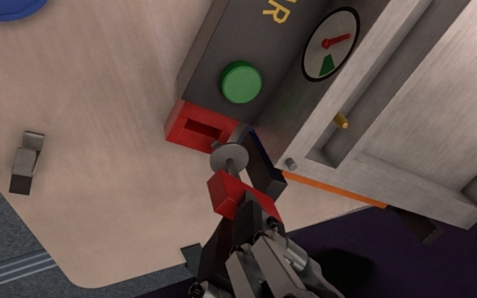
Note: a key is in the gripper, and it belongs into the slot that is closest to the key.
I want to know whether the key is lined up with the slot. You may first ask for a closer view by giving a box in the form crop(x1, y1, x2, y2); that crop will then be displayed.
crop(160, 90, 290, 220)
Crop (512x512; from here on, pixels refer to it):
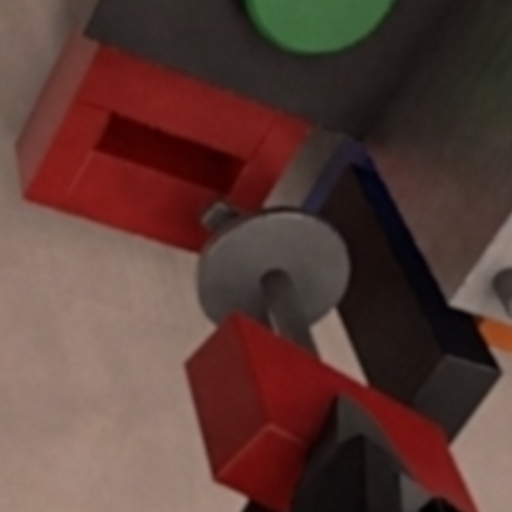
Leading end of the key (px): [256, 229]
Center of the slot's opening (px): [172, 155]
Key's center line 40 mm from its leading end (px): [310, 378]
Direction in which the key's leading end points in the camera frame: [-0.24, -0.56, 0.79]
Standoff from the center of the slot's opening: 14.5 mm
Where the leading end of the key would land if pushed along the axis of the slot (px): [239, 184]
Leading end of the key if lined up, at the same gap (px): [186, 200]
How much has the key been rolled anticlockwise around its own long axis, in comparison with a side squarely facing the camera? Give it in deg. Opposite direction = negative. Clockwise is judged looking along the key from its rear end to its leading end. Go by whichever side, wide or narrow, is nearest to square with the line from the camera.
32
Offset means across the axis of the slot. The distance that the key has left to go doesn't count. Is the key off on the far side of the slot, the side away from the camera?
Yes
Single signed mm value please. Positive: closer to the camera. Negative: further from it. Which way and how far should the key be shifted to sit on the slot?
10.6
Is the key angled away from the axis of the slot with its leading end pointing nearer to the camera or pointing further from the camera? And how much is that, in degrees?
0°
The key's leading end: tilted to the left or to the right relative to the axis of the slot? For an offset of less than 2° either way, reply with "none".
none
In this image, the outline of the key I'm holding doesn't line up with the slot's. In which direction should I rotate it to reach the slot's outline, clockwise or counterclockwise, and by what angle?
Counterclockwise, 13°.
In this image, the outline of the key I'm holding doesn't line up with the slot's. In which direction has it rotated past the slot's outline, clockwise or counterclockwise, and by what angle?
Clockwise, 13°.
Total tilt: 1°
